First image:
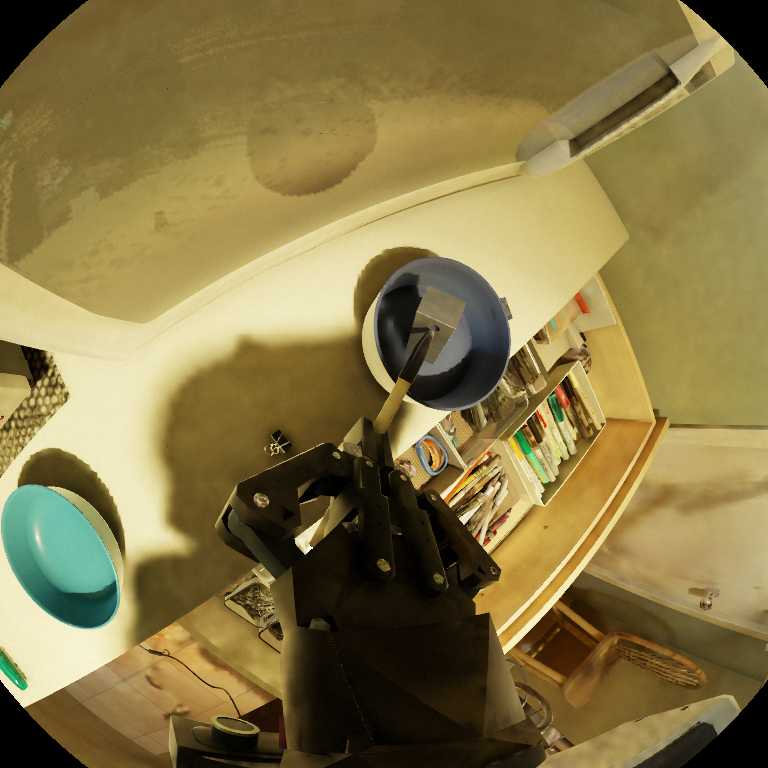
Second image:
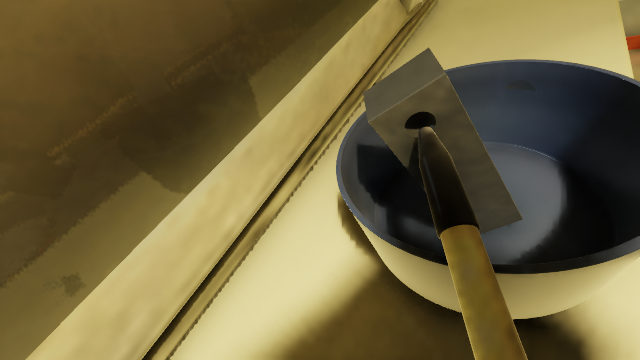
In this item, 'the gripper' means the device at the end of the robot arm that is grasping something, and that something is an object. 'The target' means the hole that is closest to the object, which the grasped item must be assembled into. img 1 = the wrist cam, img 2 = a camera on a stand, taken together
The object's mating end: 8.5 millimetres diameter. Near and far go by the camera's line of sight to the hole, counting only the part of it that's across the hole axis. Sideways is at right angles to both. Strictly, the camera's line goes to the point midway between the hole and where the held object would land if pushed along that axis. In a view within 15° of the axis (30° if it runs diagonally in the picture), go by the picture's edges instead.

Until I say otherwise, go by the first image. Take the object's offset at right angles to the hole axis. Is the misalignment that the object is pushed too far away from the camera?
Yes
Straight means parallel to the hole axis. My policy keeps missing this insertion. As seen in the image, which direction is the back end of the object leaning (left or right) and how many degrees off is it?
Left, 4 degrees
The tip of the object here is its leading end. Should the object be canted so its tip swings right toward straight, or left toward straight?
Left
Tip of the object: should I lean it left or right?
Left.
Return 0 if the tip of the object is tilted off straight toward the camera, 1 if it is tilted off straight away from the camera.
0
